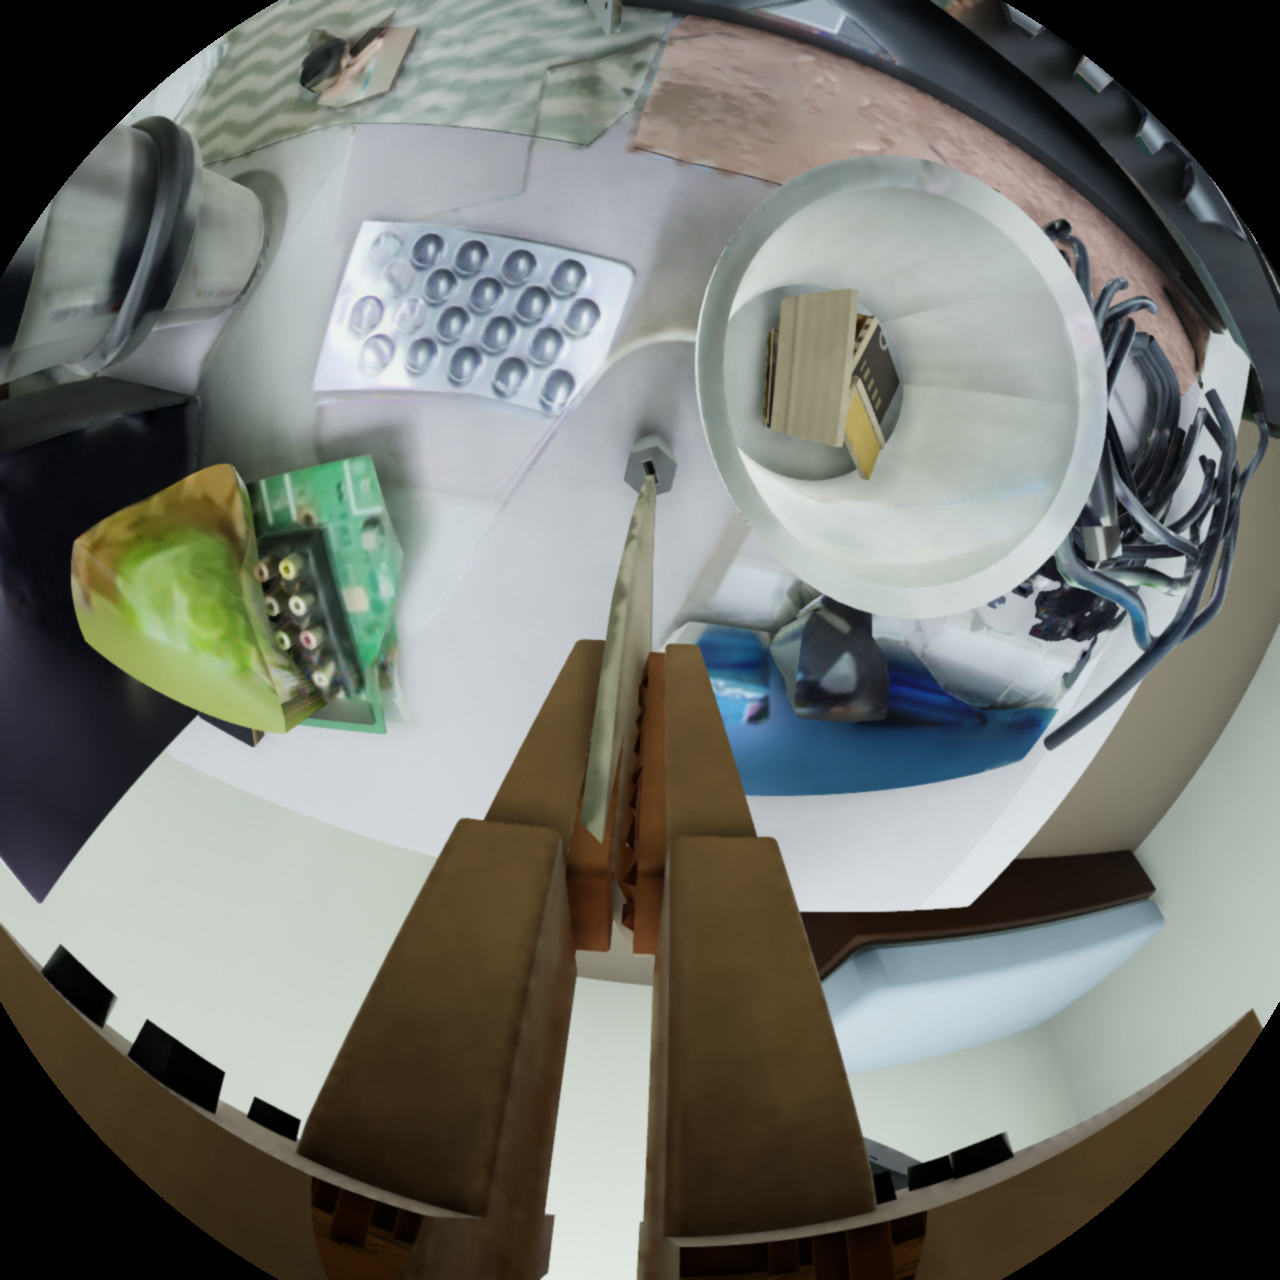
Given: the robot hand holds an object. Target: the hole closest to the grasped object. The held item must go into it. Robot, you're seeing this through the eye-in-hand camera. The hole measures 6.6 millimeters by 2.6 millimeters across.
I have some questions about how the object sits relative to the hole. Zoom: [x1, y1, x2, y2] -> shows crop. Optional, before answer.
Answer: [600, 430, 700, 530]
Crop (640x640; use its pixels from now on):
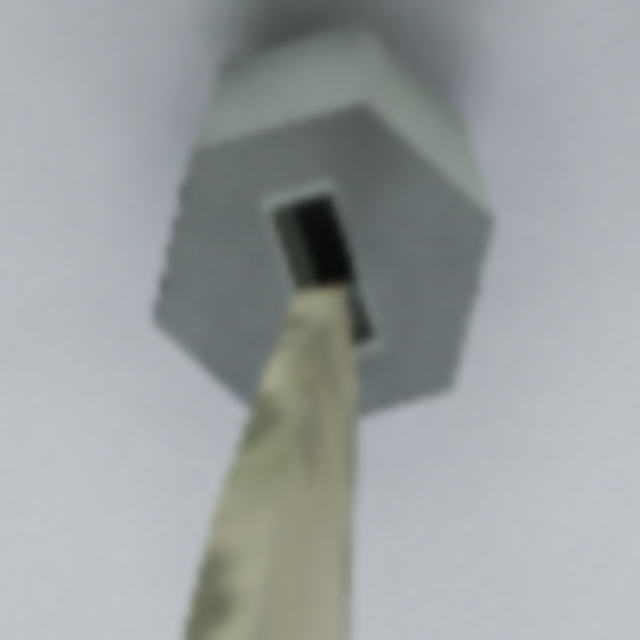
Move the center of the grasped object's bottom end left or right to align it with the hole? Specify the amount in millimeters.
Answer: 0.0 mm
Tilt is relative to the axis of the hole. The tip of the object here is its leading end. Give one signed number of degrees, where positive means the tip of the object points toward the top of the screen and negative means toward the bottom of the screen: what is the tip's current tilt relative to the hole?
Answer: 7
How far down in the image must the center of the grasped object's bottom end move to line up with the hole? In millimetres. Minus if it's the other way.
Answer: +0.2
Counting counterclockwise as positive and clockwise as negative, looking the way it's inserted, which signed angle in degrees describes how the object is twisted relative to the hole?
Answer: -5°
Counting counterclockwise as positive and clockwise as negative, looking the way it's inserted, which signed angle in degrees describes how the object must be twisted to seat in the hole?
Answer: 5°
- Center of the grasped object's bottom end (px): [322, 300]
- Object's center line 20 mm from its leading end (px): [306, 473]
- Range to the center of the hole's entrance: 13.9 cm
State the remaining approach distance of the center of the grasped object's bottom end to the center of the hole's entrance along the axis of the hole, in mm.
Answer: Can't tell exactly from nearly end-on: about 3 to 18 mm. A side view would settle it.
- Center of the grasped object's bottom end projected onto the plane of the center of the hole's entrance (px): [323, 269]
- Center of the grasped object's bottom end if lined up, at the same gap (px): [321, 306]
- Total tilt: 8°
